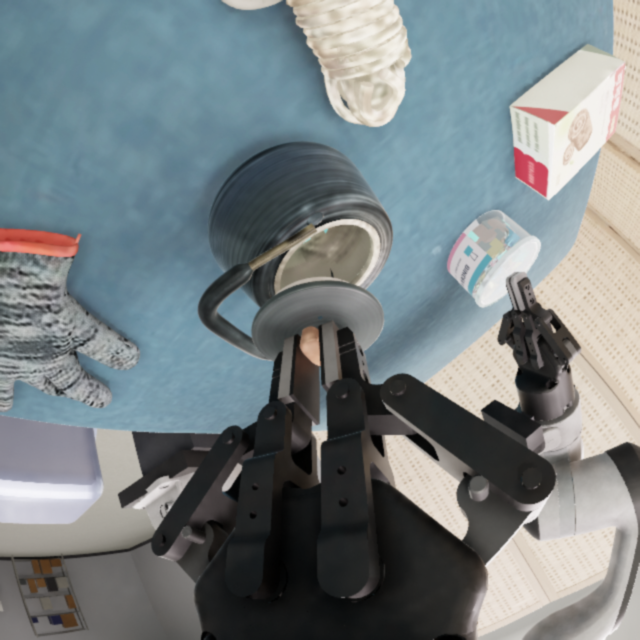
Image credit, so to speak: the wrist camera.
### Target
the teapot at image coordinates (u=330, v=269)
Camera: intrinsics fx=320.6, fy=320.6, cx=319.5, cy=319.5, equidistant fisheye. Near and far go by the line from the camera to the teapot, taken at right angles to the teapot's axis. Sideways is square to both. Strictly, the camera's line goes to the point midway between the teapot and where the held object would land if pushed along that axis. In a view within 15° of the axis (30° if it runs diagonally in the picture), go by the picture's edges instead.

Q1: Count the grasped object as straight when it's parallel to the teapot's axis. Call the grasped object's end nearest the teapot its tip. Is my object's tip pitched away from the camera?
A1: Yes.

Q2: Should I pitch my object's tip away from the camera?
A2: No.

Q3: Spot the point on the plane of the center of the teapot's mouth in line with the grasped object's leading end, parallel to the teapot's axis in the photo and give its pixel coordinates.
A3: (303, 293)

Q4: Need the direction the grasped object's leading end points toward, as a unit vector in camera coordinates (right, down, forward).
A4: [-0.14, -0.77, 0.62]

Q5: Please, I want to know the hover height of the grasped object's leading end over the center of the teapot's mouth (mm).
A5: 13.8

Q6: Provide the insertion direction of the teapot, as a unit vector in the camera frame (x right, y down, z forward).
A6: [-0.46, -0.73, 0.51]

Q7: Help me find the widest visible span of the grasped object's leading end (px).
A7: 100

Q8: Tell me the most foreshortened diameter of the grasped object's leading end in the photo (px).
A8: 65

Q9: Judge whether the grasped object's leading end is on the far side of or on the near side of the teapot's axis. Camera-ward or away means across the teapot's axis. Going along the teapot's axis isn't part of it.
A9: far side

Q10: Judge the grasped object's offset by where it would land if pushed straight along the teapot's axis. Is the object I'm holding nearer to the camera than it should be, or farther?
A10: It's farther than it should be.

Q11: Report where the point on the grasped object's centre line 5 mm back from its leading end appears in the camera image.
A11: (317, 320)

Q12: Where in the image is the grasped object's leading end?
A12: (315, 312)
